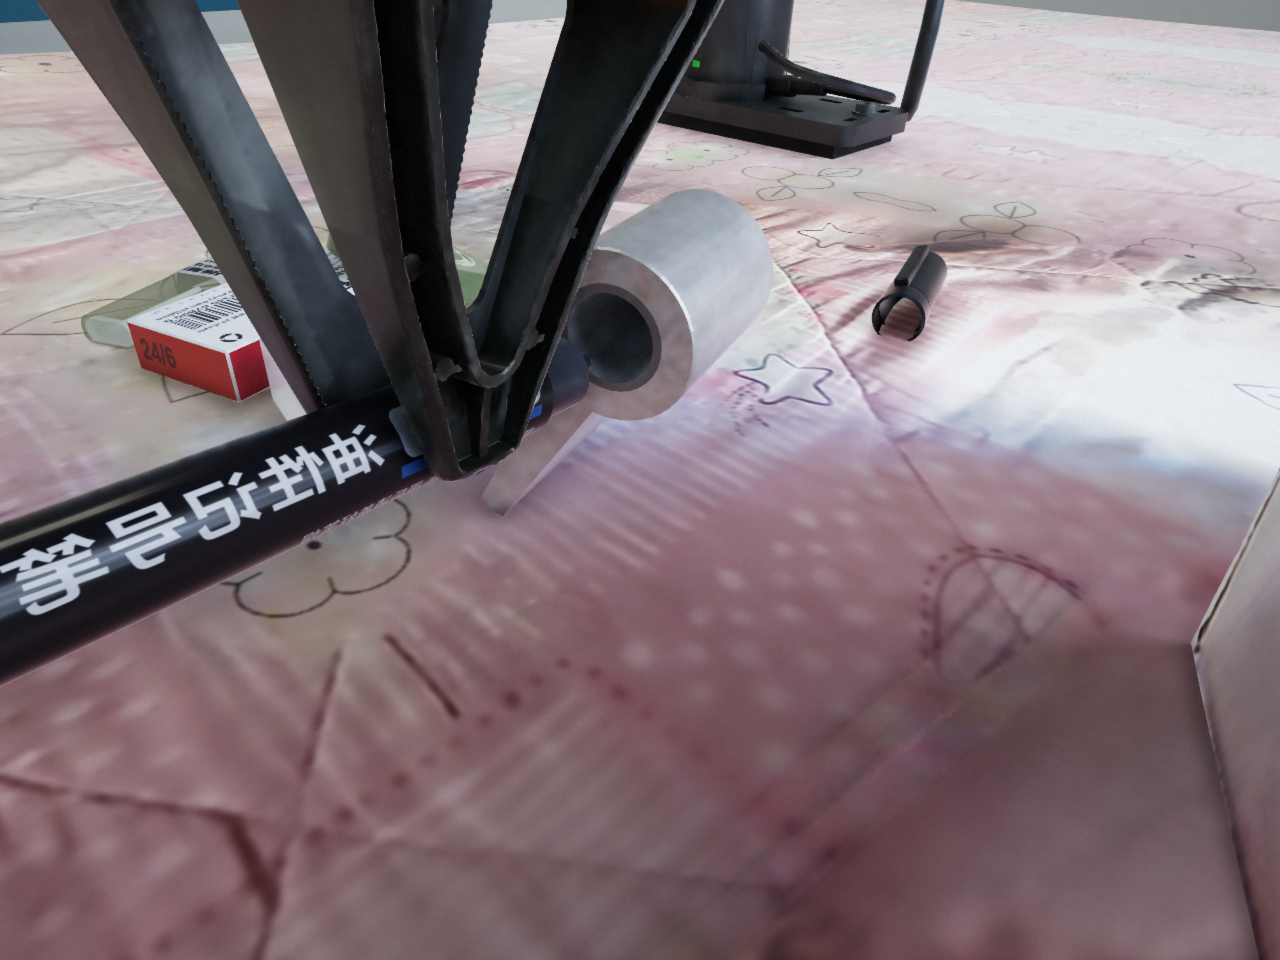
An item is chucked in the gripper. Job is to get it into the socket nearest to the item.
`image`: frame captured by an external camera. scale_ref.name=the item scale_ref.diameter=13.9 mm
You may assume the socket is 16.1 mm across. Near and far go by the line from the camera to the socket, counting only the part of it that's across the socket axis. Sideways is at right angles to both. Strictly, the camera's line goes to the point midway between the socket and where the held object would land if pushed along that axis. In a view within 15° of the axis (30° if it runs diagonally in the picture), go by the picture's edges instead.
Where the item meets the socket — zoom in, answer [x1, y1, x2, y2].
[310, 190, 750, 630]
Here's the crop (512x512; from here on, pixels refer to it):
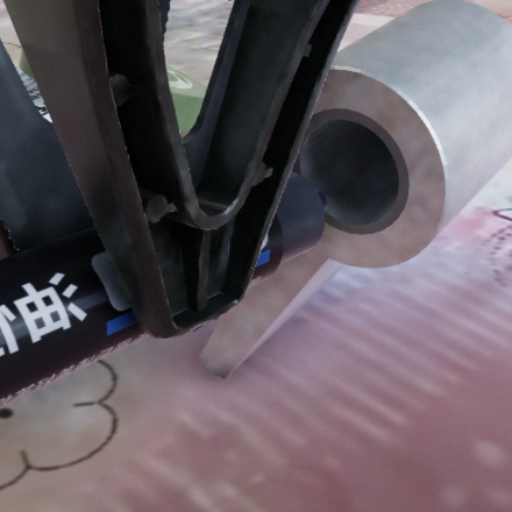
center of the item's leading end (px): (323, 198)

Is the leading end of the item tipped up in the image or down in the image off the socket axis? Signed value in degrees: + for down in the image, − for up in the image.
10

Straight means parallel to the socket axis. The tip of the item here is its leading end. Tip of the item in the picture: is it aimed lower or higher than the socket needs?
lower

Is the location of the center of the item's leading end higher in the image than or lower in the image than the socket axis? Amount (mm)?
lower, 0.6 mm

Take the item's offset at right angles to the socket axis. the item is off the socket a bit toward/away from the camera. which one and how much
away, 4.4 mm
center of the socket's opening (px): (348, 173)
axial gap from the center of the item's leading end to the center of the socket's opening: 2.6 mm
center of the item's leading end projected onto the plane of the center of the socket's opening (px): (331, 191)

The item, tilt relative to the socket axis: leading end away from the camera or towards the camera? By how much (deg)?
towards, 1°
